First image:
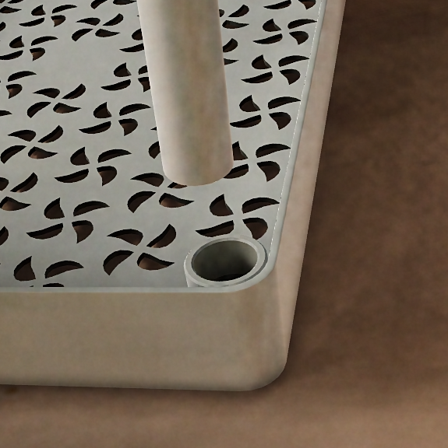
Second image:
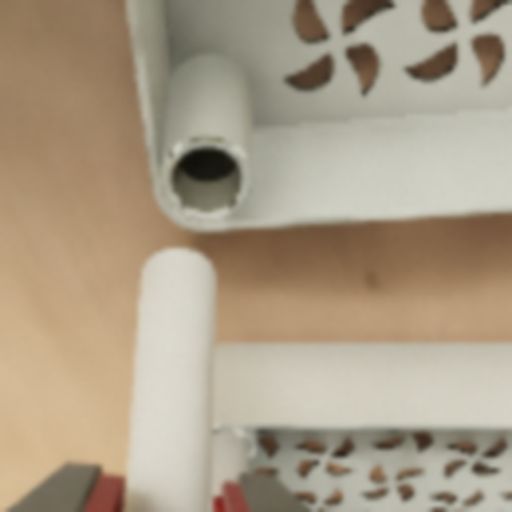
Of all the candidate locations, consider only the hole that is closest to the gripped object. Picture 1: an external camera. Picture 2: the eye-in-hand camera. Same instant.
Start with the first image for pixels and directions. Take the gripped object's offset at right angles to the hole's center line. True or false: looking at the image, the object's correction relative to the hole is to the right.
True

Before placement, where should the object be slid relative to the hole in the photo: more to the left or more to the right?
It should be slid more to the right.

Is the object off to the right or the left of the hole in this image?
The left

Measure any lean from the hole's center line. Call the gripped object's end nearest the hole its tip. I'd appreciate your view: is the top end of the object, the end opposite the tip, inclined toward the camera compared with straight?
Yes

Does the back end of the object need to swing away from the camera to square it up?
Yes

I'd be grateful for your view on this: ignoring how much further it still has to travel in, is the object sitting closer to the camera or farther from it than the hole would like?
closer

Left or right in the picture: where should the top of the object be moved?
Left
